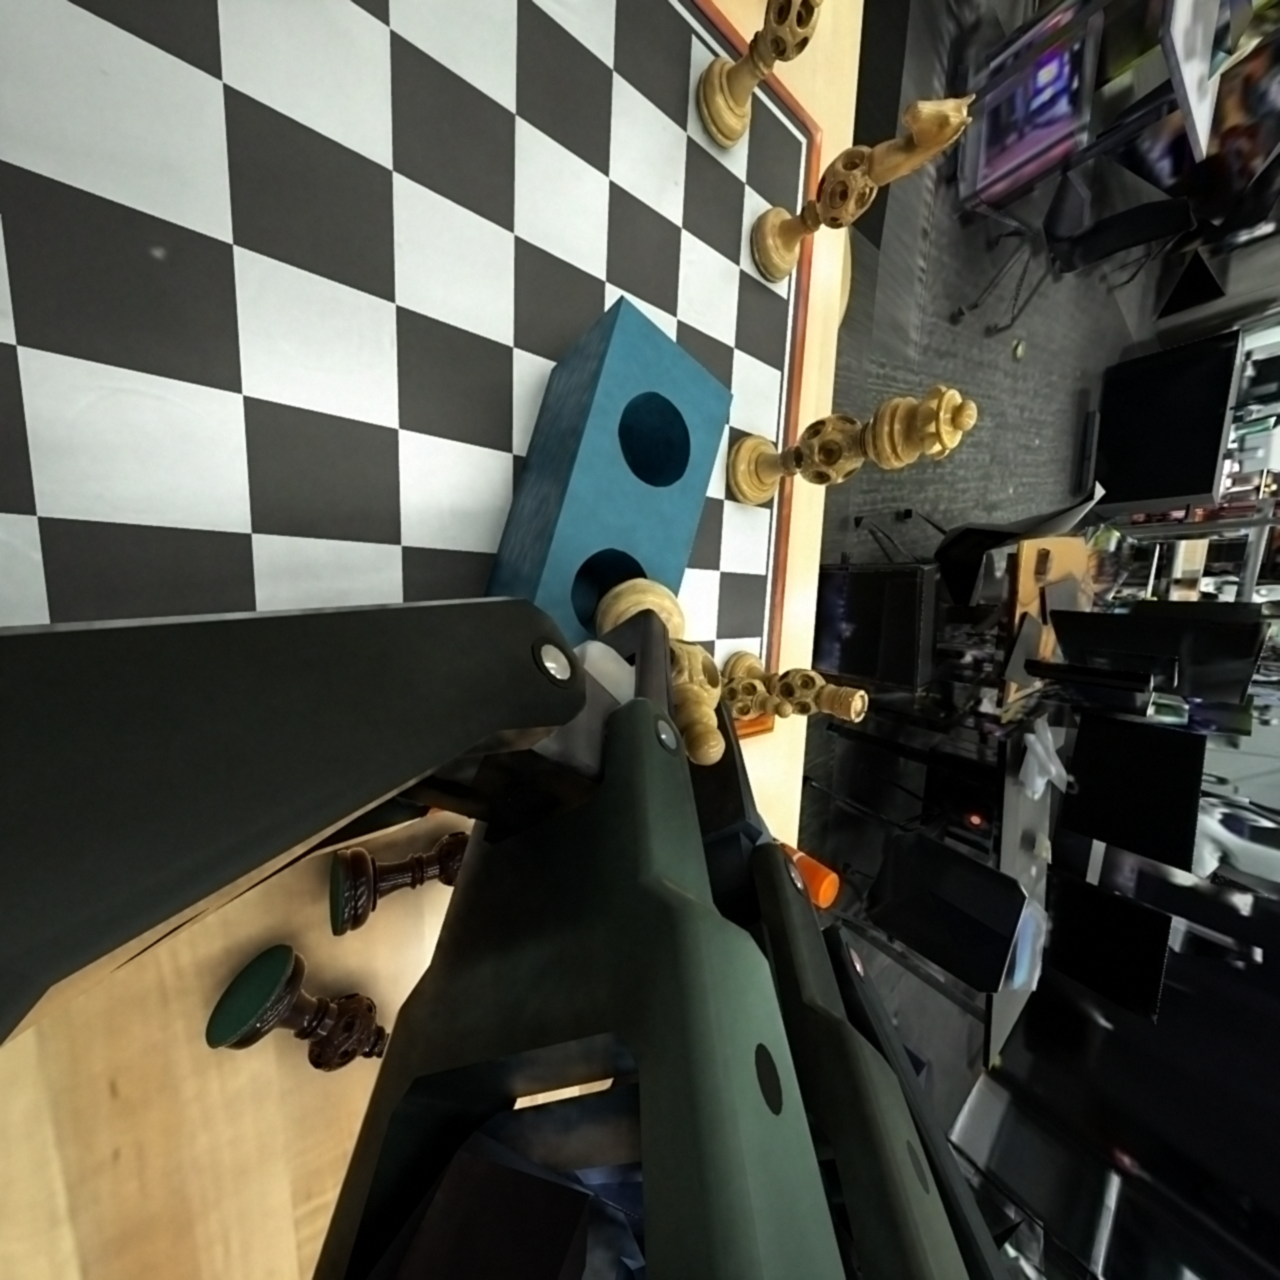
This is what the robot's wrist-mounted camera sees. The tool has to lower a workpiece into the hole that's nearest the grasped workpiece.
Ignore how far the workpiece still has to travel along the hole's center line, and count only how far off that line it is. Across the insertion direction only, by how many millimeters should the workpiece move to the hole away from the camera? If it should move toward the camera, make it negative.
-5.6 mm
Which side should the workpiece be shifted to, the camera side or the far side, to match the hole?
The camera side, 5.6 mm.
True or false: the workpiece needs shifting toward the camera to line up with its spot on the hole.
True
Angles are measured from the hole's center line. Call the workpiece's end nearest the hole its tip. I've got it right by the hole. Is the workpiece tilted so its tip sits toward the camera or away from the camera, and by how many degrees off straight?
Tip away from the camera, 22°
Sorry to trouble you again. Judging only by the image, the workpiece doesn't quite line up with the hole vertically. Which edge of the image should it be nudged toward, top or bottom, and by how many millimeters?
Top, 7.7 mm
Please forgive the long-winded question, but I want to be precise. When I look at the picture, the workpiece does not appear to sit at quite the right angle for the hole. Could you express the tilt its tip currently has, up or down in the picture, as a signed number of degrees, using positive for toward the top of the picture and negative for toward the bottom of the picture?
+16°
